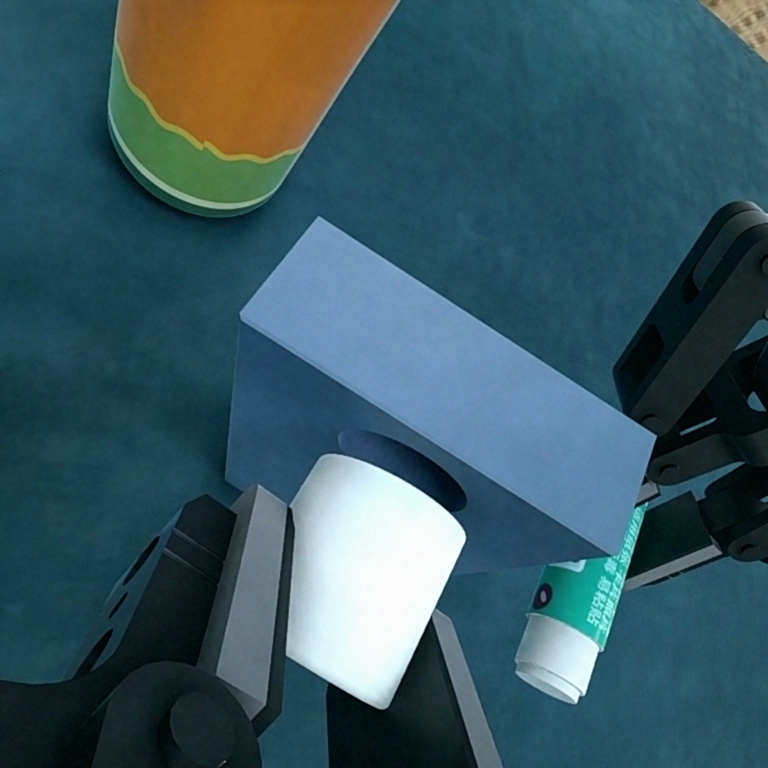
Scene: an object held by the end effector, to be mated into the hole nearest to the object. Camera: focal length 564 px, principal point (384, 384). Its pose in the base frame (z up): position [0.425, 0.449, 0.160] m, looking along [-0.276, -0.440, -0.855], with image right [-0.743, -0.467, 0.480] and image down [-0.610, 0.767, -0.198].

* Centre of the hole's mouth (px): (400, 472)
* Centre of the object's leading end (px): (390, 500)
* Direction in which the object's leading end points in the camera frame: [0.47, -0.78, 0.41]
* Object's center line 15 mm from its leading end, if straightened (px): (340, 592)
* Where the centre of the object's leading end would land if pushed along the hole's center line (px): (416, 450)
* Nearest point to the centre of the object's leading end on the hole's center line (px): (376, 517)

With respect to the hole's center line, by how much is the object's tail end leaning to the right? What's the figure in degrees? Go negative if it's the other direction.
0

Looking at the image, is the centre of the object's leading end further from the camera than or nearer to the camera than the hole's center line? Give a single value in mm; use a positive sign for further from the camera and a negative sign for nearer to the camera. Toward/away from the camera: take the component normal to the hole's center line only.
-12.9

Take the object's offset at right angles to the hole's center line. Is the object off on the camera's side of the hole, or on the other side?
the camera's side

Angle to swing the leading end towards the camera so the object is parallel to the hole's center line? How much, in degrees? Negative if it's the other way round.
-2

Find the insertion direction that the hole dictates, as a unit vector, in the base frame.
[0.00, -1.00, 0.00]

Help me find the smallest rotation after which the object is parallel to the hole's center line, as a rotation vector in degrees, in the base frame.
[2, 0, -1]
